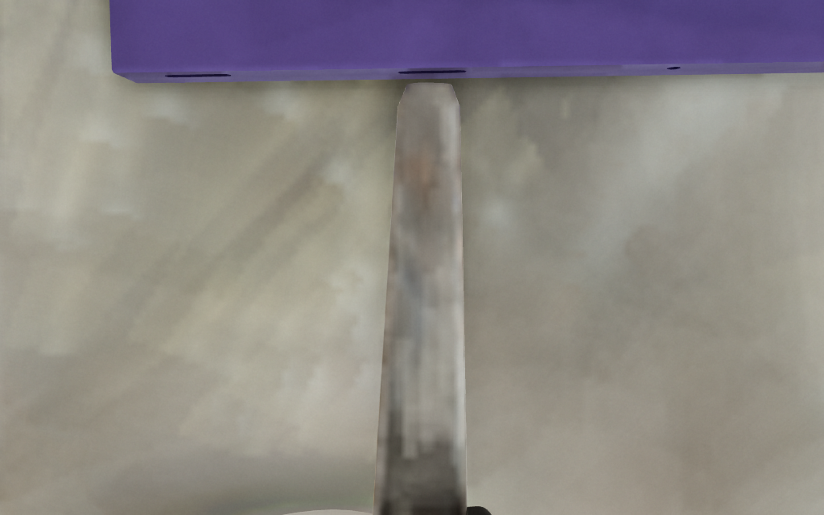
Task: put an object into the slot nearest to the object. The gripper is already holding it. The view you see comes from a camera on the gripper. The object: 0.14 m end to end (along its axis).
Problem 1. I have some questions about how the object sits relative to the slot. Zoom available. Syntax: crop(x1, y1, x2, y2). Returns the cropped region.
crop(320, 0, 580, 260)
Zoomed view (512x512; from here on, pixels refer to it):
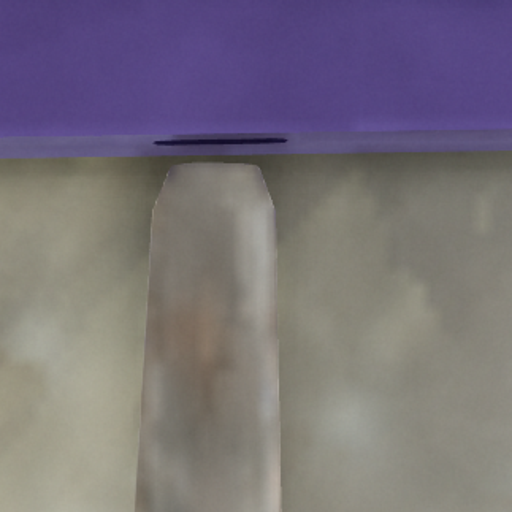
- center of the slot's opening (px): (220, 141)
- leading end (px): (214, 165)
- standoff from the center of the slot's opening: 2.4 mm
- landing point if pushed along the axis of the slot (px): (214, 138)
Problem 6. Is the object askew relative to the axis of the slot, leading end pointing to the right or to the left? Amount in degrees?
1° right
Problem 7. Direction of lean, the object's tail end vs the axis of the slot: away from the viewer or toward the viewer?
toward
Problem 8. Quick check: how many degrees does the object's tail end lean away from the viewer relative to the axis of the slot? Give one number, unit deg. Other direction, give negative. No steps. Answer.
-11
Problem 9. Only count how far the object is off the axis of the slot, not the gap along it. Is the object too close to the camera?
Yes.
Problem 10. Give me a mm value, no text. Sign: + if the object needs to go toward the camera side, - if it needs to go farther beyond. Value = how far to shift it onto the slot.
-1.7
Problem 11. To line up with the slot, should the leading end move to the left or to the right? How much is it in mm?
0.5 mm right
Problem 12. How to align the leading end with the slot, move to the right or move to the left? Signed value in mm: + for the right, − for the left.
0.5
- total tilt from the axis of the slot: 11°
